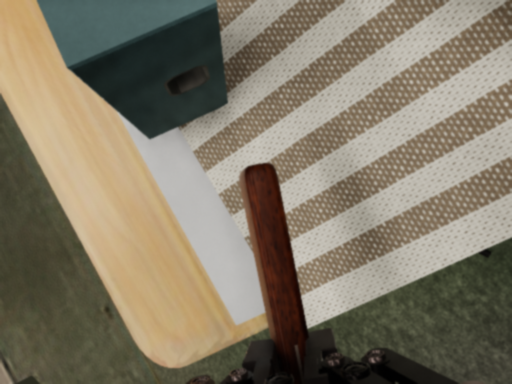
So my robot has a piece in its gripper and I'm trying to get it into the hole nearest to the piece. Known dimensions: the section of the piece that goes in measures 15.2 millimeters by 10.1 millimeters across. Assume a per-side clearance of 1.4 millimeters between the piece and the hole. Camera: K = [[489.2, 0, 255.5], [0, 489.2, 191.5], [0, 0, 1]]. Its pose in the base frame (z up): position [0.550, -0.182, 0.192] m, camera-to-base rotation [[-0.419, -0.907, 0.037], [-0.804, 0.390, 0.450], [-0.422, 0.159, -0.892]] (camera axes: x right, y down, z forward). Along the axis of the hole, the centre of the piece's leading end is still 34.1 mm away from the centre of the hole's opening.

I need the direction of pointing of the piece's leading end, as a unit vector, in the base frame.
[0.97, -0.21, -0.12]
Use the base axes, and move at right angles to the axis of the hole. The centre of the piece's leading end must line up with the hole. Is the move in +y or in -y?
+y
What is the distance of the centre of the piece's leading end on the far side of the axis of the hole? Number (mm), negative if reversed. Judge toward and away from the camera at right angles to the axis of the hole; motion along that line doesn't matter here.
-6.9
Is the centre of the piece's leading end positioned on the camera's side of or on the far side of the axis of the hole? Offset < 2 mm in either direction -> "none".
camera's side
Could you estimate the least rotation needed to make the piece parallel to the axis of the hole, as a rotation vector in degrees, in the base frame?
[0, -7, 12]
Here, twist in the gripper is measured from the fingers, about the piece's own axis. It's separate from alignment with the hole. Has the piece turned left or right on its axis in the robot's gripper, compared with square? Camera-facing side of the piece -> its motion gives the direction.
right
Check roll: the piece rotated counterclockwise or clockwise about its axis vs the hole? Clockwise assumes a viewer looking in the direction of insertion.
clockwise
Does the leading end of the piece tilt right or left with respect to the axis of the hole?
right
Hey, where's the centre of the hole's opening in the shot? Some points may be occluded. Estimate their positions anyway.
[187, 81]
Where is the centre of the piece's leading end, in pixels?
[255, 164]
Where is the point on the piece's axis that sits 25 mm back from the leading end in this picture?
[270, 244]
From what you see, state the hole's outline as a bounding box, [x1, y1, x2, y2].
[166, 67, 207, 94]
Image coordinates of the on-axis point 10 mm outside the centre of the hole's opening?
[200, 109]
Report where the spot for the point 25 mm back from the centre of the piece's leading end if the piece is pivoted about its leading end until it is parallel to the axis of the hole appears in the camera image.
[289, 238]
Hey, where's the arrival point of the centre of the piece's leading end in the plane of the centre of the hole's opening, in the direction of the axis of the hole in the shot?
[208, 64]
